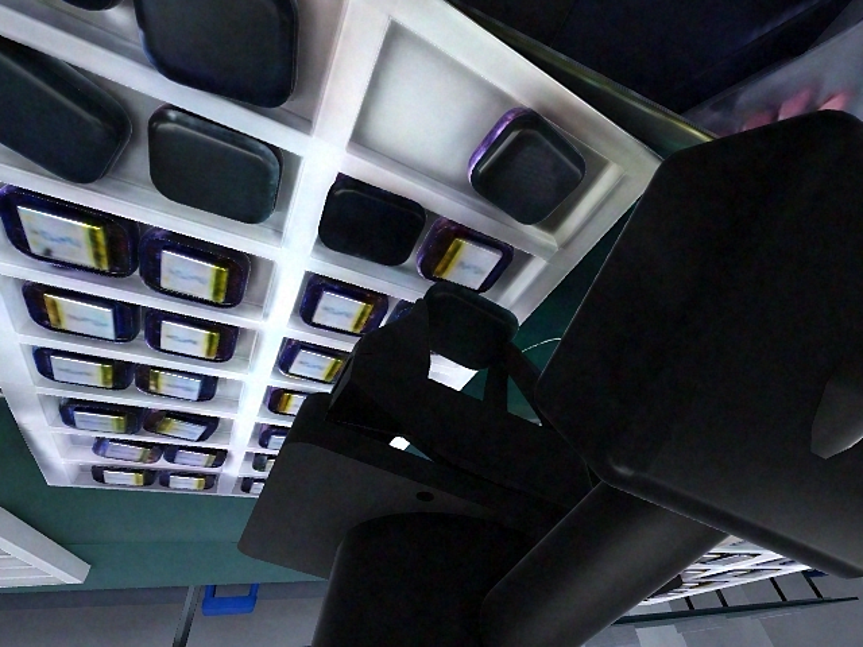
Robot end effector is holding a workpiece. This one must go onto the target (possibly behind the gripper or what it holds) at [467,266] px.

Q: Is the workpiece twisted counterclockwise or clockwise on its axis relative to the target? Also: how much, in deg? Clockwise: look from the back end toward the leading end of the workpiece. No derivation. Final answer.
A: 0°
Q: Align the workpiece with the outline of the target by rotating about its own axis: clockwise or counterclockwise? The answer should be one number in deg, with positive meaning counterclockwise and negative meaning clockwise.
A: 0
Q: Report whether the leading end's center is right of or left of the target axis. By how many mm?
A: left, 9.4 mm
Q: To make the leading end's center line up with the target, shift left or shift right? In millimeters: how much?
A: right, 9.4 mm
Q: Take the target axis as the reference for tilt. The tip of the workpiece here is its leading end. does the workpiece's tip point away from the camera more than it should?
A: yes
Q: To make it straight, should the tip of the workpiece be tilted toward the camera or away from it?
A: The tip should be tilted 17° toward the camera.
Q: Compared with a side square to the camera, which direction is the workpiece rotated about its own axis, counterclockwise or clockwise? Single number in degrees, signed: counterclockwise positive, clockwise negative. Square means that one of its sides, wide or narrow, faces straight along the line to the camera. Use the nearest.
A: -24
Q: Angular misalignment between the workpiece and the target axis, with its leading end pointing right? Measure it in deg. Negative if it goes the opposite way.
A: 9
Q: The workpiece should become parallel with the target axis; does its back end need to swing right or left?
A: right
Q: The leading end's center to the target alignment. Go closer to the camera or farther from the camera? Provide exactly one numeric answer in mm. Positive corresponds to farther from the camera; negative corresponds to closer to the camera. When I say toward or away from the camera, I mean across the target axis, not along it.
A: -3.8
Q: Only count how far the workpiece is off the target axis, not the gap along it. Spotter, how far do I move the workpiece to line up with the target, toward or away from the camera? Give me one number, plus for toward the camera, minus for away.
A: +3.8 mm
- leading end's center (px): (462, 328)
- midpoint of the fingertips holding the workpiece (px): (459, 329)
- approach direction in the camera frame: [-0.10, -0.73, 0.68]
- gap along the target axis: 38.3 mm
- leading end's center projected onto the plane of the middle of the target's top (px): (451, 275)
